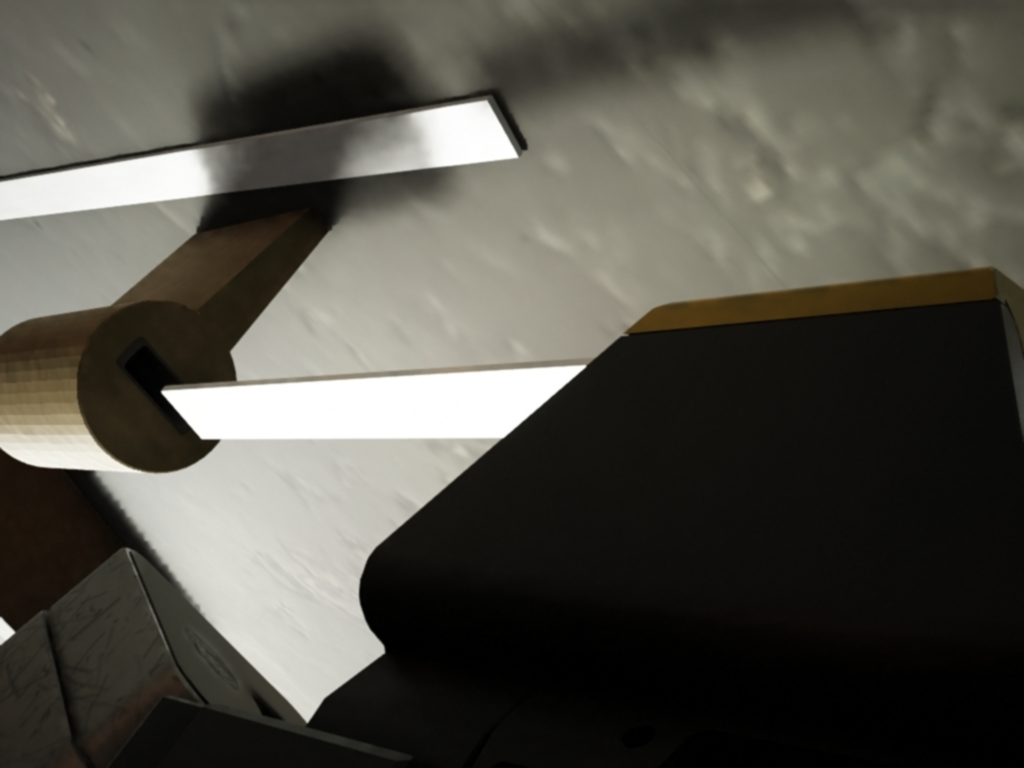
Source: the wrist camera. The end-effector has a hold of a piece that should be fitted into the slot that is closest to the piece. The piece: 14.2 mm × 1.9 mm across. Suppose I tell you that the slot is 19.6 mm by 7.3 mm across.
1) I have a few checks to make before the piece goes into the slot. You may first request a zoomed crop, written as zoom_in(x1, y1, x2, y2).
zoom_in(0, 290, 330, 620)
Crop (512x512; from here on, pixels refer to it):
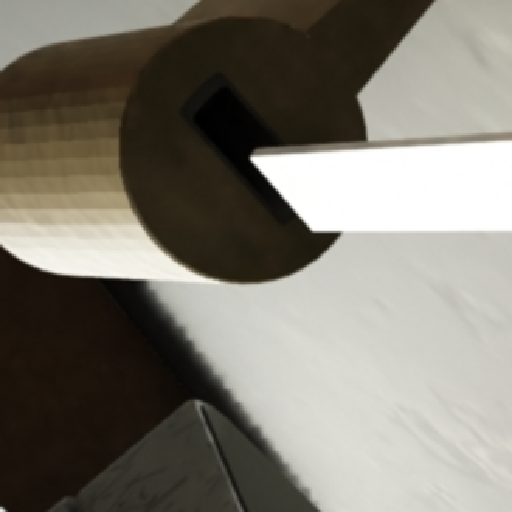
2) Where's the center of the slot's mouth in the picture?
[251, 149]
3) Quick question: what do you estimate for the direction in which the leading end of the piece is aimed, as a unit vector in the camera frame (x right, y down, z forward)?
[-0.70, 0.03, 0.71]
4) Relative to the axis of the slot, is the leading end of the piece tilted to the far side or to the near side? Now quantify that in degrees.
Near side, 1 degree
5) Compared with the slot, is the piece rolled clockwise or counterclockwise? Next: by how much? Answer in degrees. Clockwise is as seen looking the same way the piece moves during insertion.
Clockwise, 1 degree
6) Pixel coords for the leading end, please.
[286, 190]
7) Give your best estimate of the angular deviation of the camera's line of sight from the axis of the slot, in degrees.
28 degrees
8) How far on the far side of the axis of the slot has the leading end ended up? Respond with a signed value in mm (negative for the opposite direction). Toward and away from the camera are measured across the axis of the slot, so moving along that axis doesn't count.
-6.0
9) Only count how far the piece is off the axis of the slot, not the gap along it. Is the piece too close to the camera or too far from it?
Too close
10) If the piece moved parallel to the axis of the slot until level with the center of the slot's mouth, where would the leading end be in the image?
[214, 191]
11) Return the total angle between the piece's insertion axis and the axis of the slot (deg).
1 degree
